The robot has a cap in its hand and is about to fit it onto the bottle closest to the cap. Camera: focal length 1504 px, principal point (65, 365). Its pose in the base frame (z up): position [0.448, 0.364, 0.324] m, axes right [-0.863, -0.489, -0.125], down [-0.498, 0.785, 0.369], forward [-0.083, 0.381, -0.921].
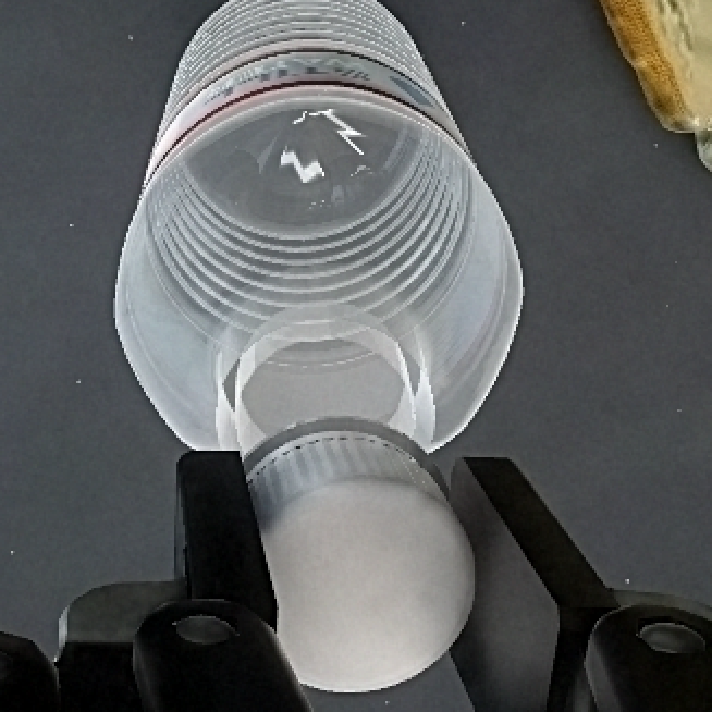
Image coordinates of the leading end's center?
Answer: (331, 525)
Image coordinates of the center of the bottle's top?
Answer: (324, 420)
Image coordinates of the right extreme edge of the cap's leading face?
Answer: (450, 511)
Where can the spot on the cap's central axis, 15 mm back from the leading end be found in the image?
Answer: (355, 584)
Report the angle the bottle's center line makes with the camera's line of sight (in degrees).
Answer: 24°
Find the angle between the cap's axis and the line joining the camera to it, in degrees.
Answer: 26°
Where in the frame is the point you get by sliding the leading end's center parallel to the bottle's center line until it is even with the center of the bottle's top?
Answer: (326, 460)
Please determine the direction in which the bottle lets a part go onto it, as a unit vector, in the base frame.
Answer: [0.00, 0.00, -1.00]
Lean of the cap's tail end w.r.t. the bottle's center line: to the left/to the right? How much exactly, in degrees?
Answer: Right, 7°
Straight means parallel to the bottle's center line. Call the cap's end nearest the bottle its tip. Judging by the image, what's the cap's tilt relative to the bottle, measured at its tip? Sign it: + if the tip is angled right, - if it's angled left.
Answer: -7°
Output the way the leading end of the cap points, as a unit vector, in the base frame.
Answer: [0.08, 0.11, -0.99]
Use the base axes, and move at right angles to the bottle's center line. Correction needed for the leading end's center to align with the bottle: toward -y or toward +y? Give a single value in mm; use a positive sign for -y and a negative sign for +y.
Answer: +4
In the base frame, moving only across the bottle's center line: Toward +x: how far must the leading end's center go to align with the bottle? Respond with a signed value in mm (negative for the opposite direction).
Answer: +3
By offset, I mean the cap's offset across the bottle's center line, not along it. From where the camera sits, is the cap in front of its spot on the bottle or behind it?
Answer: behind
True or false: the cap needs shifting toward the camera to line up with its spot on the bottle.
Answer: True
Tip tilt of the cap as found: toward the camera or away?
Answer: As found, the tip is tilted 3° away from the camera.
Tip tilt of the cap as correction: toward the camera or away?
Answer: As correction, the tip should be tilted 3° toward the camera.
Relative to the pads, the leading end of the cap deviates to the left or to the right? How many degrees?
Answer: 0°
